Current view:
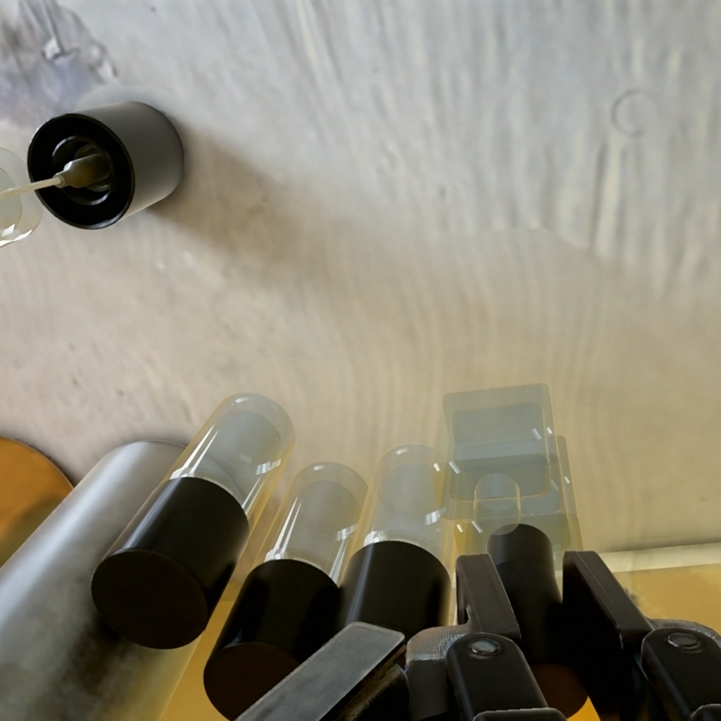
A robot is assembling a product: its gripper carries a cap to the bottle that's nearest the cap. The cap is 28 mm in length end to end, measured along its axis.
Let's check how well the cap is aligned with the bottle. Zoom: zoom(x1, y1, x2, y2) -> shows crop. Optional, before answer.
zoom(330, 401, 650, 721)
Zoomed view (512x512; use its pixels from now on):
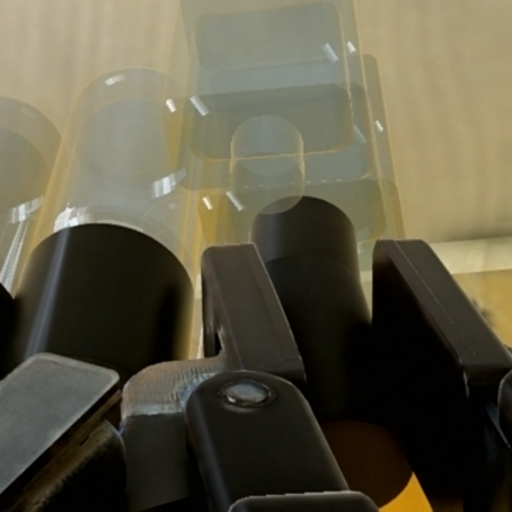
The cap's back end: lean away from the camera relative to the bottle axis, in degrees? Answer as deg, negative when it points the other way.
7
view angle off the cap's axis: 47°
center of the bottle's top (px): (266, 183)
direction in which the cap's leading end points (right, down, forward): [-0.01, -0.49, 0.87]
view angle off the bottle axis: 34°
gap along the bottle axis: 33.4 mm
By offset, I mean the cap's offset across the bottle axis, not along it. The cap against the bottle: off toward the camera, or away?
toward the camera
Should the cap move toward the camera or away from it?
away
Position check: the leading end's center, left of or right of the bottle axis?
right
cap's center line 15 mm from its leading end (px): (317, 390)
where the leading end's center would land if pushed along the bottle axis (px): (293, 171)
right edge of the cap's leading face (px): (364, 299)
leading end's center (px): (296, 304)
